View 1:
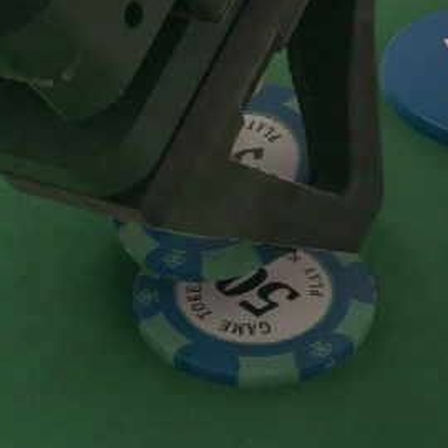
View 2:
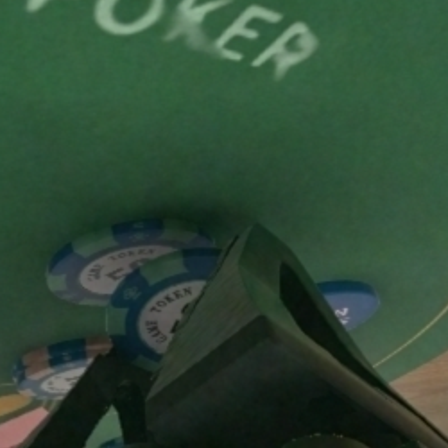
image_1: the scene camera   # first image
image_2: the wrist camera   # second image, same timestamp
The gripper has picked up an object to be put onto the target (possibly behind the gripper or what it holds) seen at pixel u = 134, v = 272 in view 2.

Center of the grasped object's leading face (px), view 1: (230,185)
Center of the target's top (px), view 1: (254,288)
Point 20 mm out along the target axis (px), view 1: (254,192)
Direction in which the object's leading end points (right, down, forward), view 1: [0.30, 0.56, 0.77]
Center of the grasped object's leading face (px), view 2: (193,311)
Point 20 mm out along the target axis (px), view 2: (150,352)
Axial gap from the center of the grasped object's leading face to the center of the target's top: 13 mm
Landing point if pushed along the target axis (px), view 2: (182,260)
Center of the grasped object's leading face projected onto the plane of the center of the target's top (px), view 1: (231,245)

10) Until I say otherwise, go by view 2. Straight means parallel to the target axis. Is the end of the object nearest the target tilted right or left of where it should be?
right

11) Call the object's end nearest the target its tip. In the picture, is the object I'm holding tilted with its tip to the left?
No

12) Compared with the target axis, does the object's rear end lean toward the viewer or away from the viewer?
Toward

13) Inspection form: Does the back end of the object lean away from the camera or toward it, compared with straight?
The back end leans 22° toward the camera.

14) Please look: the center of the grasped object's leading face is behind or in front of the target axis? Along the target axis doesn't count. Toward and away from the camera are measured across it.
In front
